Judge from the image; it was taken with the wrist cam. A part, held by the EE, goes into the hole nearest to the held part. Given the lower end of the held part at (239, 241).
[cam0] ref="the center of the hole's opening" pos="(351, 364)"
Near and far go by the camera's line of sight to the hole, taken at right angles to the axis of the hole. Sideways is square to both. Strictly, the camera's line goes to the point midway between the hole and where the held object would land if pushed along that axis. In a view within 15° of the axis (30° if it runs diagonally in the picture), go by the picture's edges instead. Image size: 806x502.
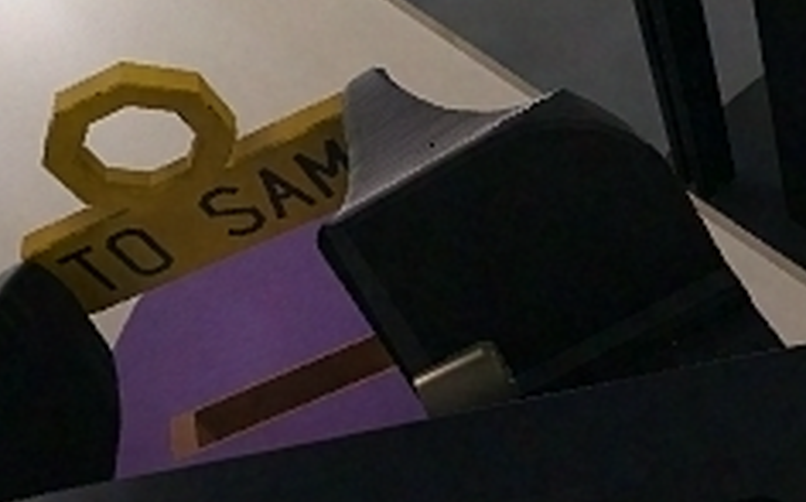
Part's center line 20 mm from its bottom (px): (163, 164)
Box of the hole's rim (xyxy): [193, 279, 518, 449]
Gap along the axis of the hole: 28 mm
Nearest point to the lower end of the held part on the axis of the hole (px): (279, 254)
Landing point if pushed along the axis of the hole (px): (312, 349)
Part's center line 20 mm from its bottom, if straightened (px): (177, 151)

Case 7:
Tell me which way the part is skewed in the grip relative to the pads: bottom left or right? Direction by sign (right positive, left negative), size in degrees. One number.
0

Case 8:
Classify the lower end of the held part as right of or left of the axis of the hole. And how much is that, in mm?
4 mm left

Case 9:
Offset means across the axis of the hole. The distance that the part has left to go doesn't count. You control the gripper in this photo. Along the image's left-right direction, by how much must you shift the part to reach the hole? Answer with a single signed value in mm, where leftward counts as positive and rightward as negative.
-4 mm

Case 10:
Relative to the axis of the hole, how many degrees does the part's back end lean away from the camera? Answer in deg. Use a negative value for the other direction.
-1

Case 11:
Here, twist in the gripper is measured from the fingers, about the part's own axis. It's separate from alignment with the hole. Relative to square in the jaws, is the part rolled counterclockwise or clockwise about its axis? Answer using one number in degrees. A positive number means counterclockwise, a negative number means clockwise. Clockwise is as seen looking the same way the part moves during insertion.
-7

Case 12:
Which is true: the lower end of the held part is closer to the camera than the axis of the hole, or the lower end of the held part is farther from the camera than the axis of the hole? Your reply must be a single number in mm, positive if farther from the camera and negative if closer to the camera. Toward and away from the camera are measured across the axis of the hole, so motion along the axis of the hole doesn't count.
6

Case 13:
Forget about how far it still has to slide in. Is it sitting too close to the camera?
No

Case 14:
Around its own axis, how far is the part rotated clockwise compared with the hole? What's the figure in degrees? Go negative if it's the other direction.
6

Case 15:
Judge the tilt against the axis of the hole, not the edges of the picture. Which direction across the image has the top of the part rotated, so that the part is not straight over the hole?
Left
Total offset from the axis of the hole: 7 mm
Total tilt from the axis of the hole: 7 deg
